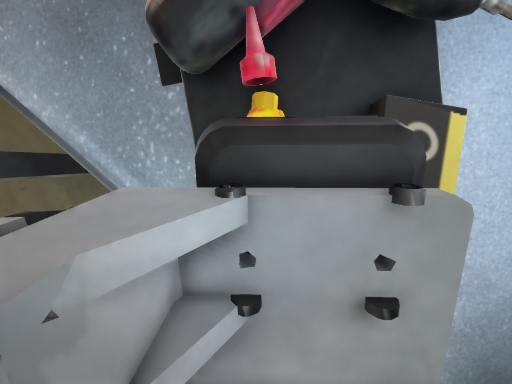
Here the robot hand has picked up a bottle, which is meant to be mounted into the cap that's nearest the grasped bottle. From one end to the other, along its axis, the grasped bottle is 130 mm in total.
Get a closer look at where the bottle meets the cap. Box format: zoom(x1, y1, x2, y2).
zoom(220, 60, 320, 160)
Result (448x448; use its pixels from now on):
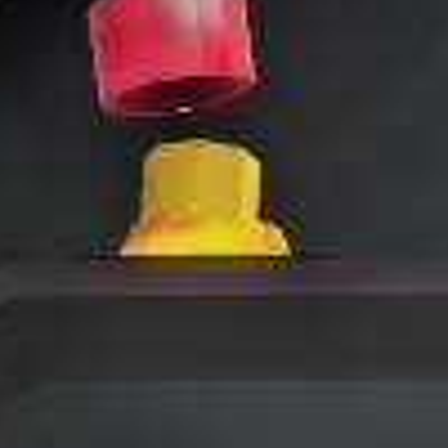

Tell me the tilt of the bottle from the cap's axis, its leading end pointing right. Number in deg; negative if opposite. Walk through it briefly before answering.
Leading end at (201, 162)
10 mm back along its center line: (197, 237)
If it were straight, that would be at (210, 240)
The difference has a component of 12.5 px left
At about 7.48 px/mm, that's 12.5 / 7.48 = 1.7 mm
Its tail end leans asin(1.7 / 10) = 10° that way, so its leading end points right
=> +10

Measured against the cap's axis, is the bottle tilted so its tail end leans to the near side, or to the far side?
near side

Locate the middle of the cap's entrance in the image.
(177, 94)

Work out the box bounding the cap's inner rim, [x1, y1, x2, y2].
[113, 75, 242, 110]

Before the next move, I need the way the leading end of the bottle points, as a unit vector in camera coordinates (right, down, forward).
[0.05, -1.00, -0.01]

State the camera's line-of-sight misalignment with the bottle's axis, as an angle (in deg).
70

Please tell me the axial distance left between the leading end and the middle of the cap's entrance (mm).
8.2

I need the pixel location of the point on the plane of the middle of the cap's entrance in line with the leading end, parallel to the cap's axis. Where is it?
(194, 97)
